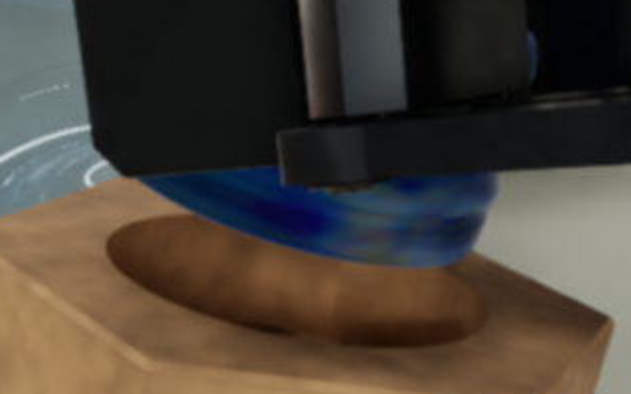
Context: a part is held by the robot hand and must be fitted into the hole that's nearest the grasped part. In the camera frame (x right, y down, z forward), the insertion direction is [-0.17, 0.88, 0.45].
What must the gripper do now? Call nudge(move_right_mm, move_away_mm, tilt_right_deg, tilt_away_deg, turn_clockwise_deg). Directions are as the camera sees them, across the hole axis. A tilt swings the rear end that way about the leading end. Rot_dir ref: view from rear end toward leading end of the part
nudge(1.8, -0.5, -6, 2, 0)
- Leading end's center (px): (293, 188)
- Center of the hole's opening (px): (298, 274)
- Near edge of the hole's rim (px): (287, 337)
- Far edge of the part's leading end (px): (304, 141)
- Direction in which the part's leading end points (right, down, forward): [-0.26, 0.84, 0.48]
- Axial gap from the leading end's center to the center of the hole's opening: 0.7 cm
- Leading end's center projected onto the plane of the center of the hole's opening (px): (277, 269)
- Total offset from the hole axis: 0.2 cm
